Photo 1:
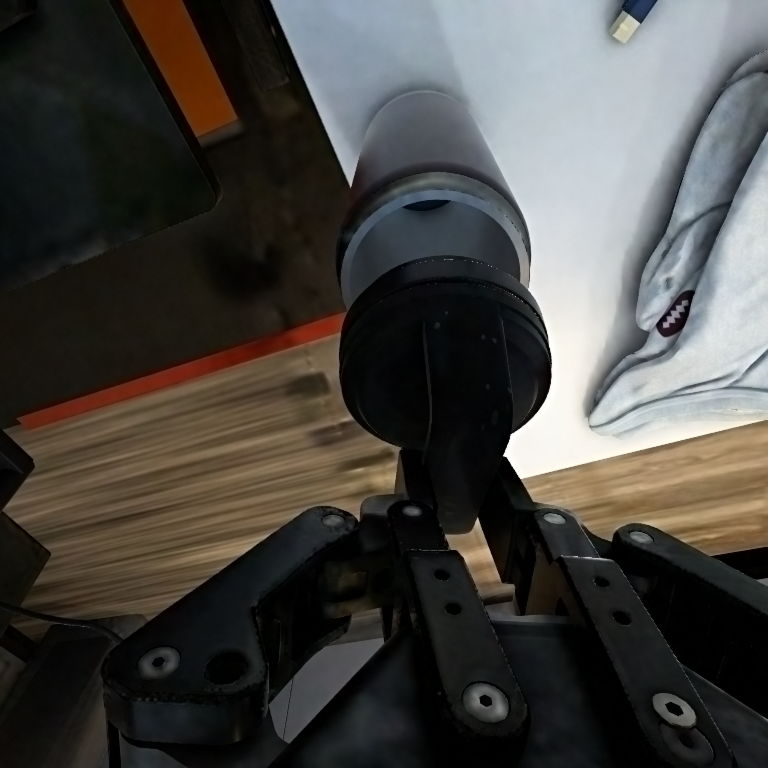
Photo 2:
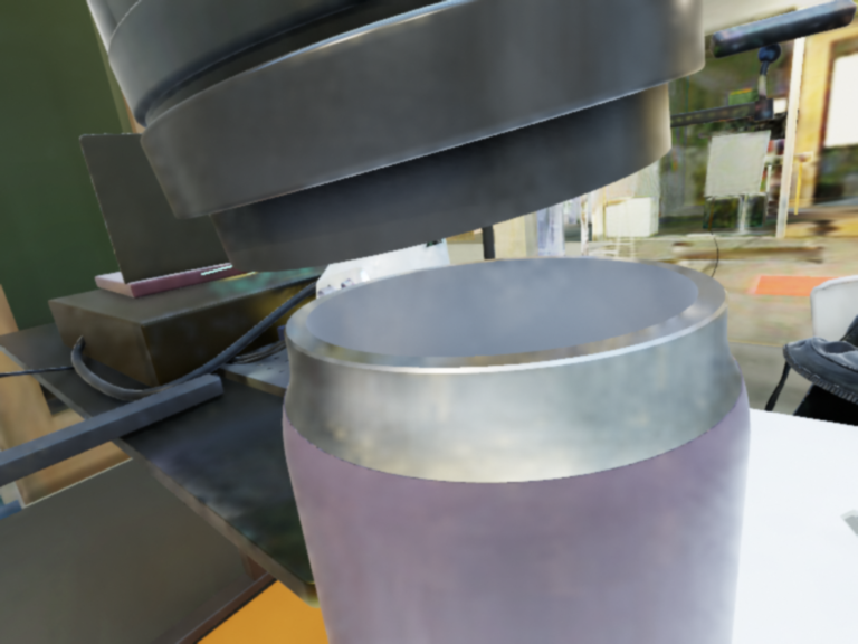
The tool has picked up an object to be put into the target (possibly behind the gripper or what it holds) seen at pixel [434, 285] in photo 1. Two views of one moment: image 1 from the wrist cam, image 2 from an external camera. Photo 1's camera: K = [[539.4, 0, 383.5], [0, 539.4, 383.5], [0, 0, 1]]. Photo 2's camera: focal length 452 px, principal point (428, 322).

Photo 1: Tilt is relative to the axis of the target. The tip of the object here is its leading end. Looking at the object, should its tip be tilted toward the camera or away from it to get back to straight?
away
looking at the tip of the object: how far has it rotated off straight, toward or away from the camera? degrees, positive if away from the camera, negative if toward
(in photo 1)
-10°
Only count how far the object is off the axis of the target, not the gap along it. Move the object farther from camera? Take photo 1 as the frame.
No
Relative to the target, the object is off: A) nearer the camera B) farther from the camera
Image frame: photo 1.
B
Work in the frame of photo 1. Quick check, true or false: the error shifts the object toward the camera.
False
